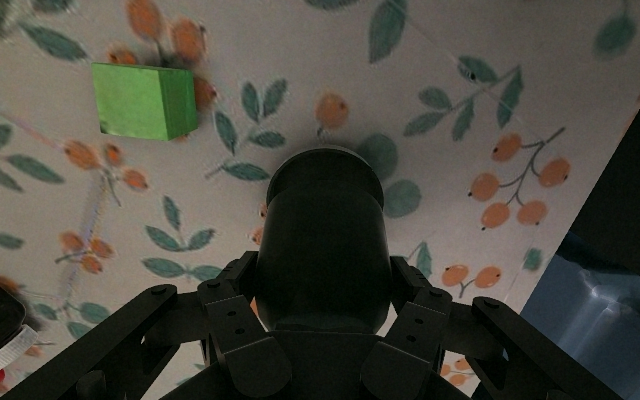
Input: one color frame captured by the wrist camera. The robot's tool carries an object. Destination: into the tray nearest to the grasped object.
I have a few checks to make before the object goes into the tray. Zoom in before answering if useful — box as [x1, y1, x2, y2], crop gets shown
[180, 70, 440, 330]
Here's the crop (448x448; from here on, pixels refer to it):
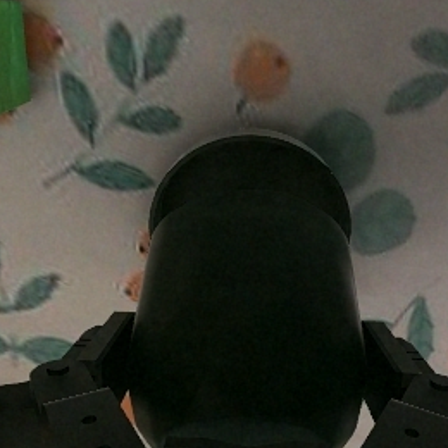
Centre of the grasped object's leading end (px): (248, 268)
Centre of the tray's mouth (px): (249, 234)
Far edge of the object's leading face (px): (248, 328)
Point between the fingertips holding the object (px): (247, 341)
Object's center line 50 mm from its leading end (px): (245, 393)
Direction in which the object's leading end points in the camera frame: [0.03, -0.67, 0.75]
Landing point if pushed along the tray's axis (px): (248, 244)
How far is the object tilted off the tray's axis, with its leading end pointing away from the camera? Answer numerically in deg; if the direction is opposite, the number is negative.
-16
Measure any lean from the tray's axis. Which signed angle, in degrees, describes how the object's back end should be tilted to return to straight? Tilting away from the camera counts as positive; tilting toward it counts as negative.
-16°
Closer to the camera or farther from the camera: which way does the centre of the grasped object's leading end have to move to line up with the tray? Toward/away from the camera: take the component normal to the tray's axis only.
Closer
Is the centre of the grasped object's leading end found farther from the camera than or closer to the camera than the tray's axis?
Farther
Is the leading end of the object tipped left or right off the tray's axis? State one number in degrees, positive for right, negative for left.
0
